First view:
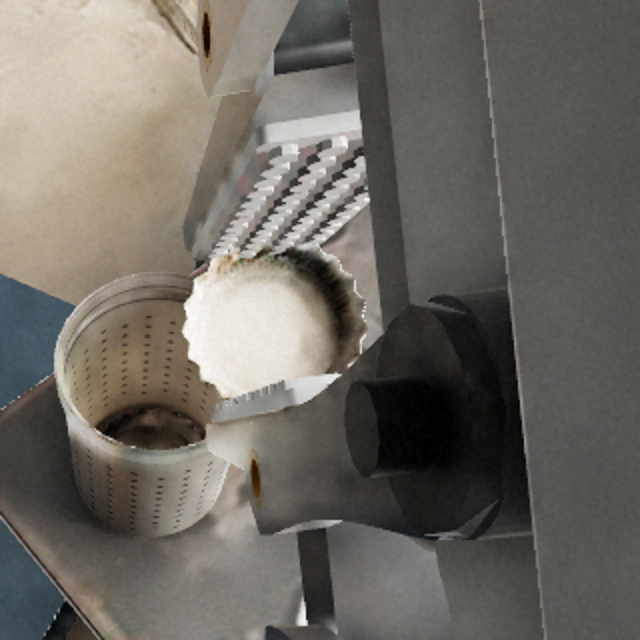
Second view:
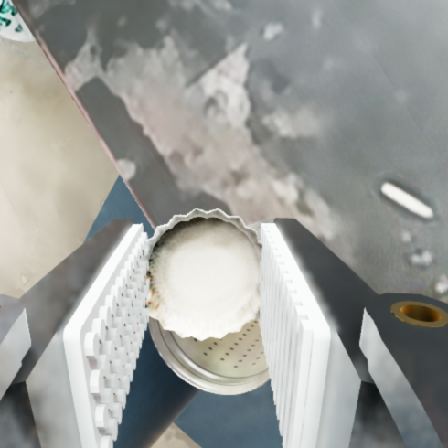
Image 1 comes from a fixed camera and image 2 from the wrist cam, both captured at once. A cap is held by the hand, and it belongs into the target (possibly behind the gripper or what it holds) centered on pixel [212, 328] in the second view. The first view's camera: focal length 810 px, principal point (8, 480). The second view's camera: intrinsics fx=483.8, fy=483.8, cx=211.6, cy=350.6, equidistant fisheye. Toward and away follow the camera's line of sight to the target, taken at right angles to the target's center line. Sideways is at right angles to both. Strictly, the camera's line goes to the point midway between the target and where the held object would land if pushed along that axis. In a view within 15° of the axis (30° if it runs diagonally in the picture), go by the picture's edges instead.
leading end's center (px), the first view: (266, 328)
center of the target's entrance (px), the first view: (157, 357)
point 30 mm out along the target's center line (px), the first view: (167, 255)
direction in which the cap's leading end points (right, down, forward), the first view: [0.11, -0.04, 0.99]
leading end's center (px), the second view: (204, 268)
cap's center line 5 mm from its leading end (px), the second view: (203, 276)
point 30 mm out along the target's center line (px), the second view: (151, 386)
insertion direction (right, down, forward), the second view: [0.40, -0.42, 0.81]
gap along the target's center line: 7.7 mm
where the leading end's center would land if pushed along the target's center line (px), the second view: (217, 259)
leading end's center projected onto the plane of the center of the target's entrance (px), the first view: (259, 351)
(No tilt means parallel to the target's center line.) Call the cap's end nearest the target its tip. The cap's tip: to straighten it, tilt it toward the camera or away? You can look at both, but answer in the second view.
Toward, by 16.7°.
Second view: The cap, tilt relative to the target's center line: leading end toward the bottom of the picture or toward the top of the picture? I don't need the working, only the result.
up
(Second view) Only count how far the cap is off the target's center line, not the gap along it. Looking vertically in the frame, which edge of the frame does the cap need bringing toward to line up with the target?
The bottom edge
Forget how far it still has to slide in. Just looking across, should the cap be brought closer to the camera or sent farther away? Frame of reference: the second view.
farther away
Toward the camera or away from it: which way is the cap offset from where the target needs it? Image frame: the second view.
Toward
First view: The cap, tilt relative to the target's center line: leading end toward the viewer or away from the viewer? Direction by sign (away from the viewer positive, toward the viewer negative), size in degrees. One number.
23.3
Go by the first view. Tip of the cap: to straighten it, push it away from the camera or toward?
Toward
